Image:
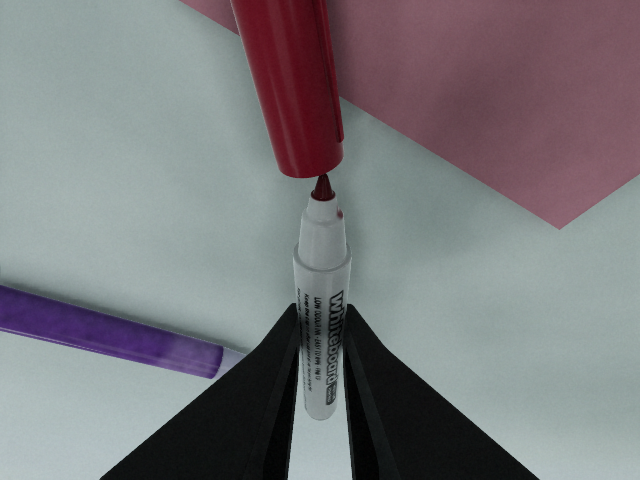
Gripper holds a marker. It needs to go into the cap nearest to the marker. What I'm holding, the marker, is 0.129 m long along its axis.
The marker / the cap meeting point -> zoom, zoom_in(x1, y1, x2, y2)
zoom_in(240, 130, 400, 290)
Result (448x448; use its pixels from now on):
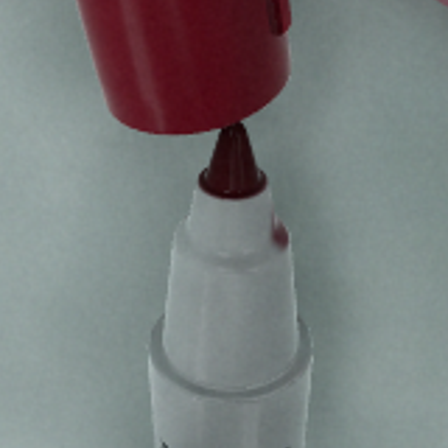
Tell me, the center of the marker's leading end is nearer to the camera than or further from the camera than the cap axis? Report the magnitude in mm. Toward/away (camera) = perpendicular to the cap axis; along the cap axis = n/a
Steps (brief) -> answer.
Leading end at (233, 115), cap at (198, 80)
Gap along the axis ≈ 1.9 mm
Pushed straight in, it lands at (229, 95)
Its miss has a component of 21.7 px nearer to the camera
Scale that way ≈ 6.59 px/mm
Offset = 21.7 / 6.59 = 3.3 mm
Answer: nearer, 3.3 mm
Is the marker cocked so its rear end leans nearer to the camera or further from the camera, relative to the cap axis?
nearer
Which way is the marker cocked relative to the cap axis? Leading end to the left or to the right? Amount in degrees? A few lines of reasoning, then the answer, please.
Leading end at (233, 115)
30 mm back along its center line: (229, 376)
If it were straight, that would be at (281, 358)
The difference has a component of 53.9 px to the left
At about 9.7 px/mm, that's 53.9 / 9.7 = 5.6 mm
Its rear end leans asin(5.6 / 30) = 11° that way, so its leading end points to the right
Answer: right, 11 deg
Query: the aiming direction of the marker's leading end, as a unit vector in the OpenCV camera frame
[0.01, -0.75, -0.66]
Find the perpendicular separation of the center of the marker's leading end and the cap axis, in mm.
4.0 mm
